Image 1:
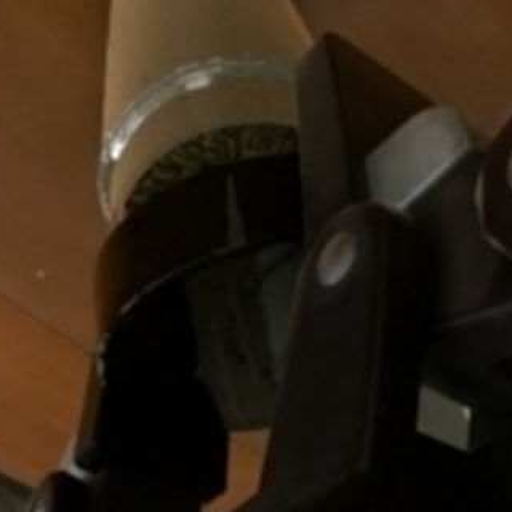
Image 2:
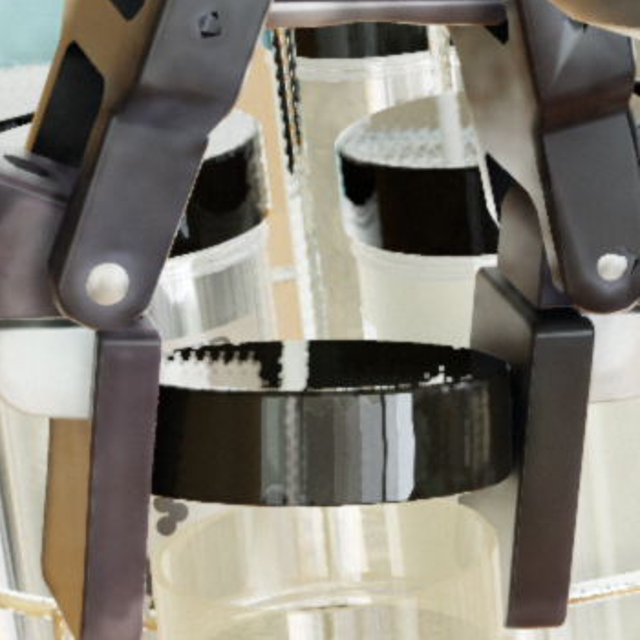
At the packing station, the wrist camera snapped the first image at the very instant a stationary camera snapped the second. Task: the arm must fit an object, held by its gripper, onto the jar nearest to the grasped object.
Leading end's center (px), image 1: (259, 276)
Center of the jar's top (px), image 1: (248, 235)
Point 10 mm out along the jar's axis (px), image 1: (258, 281)
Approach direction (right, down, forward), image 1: [-0.10, -0.56, 0.82]
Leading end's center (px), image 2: (312, 474)
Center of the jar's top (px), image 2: (323, 549)
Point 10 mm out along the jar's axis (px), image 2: (315, 466)
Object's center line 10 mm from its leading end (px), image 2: (311, 386)
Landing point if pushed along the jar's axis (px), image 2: (320, 549)
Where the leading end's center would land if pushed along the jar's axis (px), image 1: (250, 233)

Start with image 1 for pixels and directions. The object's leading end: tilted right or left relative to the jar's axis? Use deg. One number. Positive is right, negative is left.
-1

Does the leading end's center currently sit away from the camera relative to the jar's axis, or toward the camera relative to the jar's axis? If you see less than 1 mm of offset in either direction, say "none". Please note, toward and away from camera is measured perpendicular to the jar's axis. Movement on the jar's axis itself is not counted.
none

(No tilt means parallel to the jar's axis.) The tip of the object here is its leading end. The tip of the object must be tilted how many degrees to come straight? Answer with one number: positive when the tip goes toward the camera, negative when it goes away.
-11°

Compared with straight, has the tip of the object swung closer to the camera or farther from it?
closer
